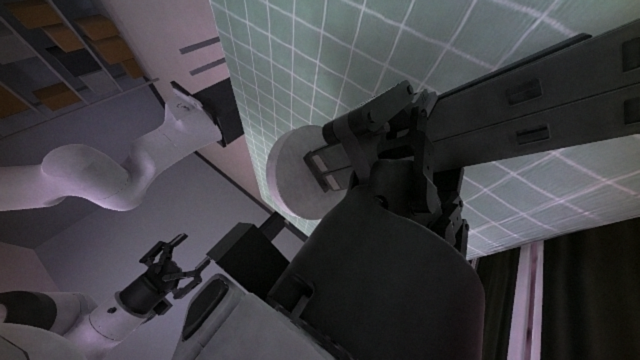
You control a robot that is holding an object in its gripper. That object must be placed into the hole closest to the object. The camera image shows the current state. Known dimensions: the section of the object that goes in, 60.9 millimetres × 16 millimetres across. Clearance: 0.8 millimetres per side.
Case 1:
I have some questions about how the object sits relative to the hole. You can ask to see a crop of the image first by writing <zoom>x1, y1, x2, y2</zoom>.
<zoom>250, 0, 570, 320</zoom>
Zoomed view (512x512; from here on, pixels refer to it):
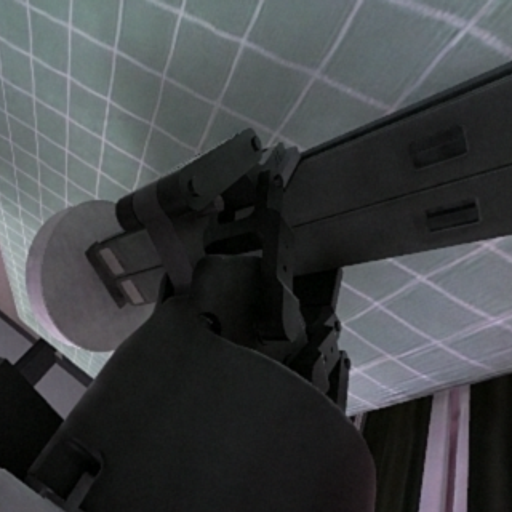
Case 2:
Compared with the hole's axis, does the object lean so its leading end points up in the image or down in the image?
Down
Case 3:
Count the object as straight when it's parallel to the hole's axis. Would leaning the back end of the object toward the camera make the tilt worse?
No
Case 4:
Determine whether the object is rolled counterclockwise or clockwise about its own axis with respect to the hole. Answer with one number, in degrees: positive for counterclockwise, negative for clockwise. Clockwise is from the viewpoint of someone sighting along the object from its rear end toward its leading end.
-0.8
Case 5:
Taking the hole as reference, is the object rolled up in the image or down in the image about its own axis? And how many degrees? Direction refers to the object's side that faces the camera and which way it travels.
Up, 0.8°
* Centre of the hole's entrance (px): [109, 276]
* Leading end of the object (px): [116, 274]
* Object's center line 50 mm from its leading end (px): [165, 259]
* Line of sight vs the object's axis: 47.0°
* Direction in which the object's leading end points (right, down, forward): [-0.69, 0.18, 0.70]
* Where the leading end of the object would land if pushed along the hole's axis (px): [108, 274]
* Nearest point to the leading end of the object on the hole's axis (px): [117, 276]
